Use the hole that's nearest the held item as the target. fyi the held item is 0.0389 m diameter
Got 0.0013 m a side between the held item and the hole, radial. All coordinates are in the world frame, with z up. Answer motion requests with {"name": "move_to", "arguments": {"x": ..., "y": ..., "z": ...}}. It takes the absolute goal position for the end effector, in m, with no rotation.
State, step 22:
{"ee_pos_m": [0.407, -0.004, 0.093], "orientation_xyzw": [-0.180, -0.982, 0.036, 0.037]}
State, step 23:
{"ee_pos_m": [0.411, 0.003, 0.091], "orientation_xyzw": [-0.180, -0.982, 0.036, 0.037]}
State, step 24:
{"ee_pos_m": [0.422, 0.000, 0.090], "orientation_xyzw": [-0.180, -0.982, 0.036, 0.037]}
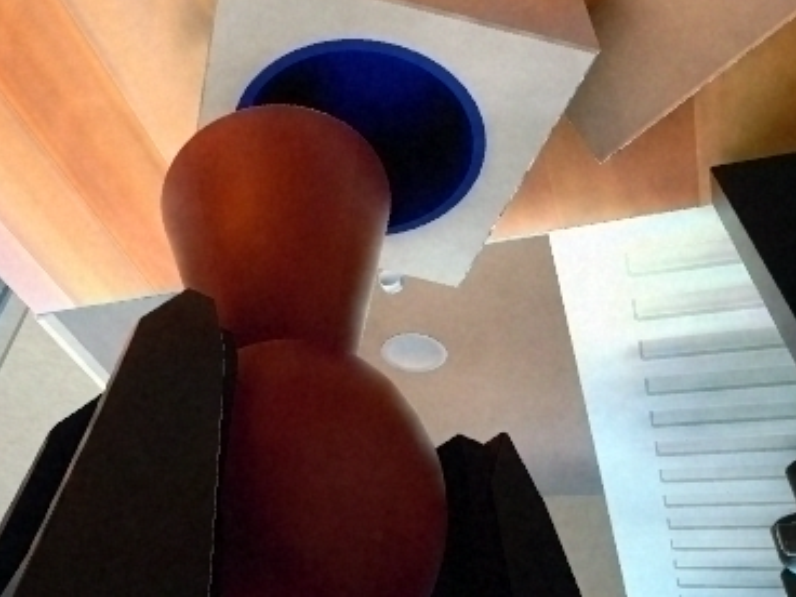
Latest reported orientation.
[-0.180, -0.982, 0.036, 0.037]
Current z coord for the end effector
0.090
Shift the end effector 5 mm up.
{"name": "move_to", "arguments": {"x": 0.422, "y": 0.000, "z": 0.095}}
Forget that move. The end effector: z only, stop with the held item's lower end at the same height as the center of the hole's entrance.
{"name": "move_to", "arguments": {"x": 0.422, "y": 0.000, "z": 0.076}}
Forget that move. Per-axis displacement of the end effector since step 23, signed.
[0.011, -0.003, -0.001]
